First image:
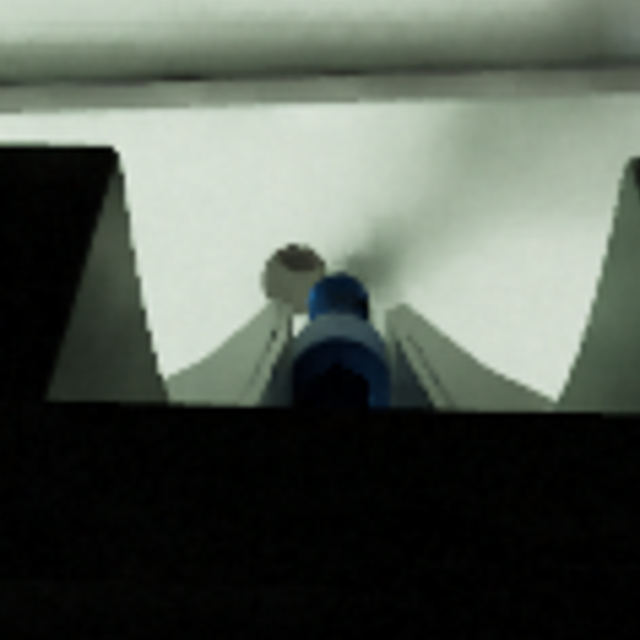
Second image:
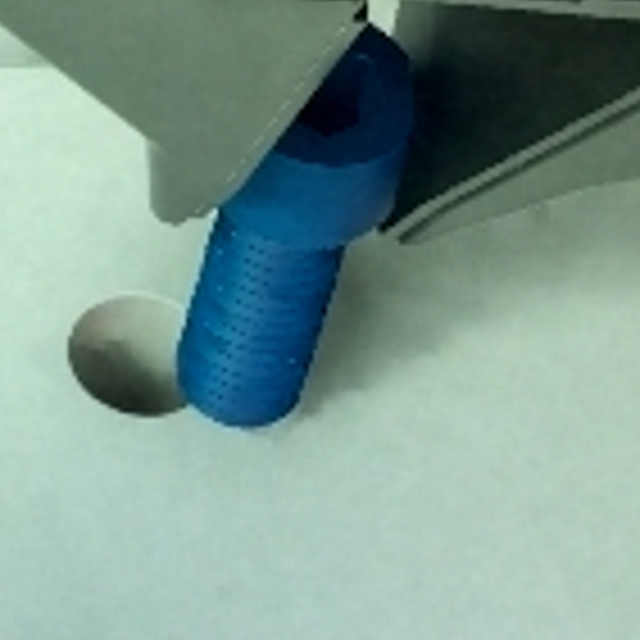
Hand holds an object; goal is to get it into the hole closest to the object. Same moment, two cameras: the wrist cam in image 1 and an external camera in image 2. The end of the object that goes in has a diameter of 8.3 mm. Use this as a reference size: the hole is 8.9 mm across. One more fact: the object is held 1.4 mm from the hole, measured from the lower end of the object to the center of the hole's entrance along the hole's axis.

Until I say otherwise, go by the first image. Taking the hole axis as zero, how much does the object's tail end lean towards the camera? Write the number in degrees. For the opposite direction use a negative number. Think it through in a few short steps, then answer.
If it were straight, the object would be seen about 23° from end-on
It's seen about 19° from end-on
Its tail end leans 23 - 19 = 4° nearer to the camera, so its leading end points further from the camera
Answer: 4

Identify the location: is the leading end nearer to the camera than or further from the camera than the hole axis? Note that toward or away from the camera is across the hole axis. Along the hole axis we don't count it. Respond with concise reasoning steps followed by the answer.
The first image: leading end at (338, 304), hole at (295, 280)
The second image: leading end at (237, 376), hole at (141, 353)
Let g be the gap along the axis, d the offset away from the first image's camera, and s the offset to the right in the first image
s ≈ 6.0 mm
In the first image it looks 1.7 mm out along the axis: 0.37 g + 0.93 d - 0.04 s = 1.7
In the second image it looks 0.0 mm out along the axis: 0.58 g - 0.81 d + 0.08 s = 0.0
Solving: g = 1.3 mm, d = 1.6 mm
Answer: Further

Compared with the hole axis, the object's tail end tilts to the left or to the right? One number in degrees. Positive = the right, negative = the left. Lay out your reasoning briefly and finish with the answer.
Leading end at (338, 304)
20 mm back along its center line: (337, 367)
If it were straight, that would be at (333, 379)
The difference has a component of 3.1 px to the right
At about 8.69 px/mm, that's 3.1 / 8.69 = 0.4 mm
Its tail end leans asin(0.4 / 20) = 1° that way, so its leading end points to the left
Answer: 1

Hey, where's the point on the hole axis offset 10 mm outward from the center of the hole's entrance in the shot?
(290, 313)

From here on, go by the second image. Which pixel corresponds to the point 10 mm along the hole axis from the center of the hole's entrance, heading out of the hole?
(163, 261)

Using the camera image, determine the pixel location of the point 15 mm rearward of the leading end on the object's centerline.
(278, 223)

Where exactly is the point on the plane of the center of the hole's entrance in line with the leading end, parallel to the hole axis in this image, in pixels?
(234, 389)

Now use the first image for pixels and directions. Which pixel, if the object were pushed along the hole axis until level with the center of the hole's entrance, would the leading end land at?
(339, 299)
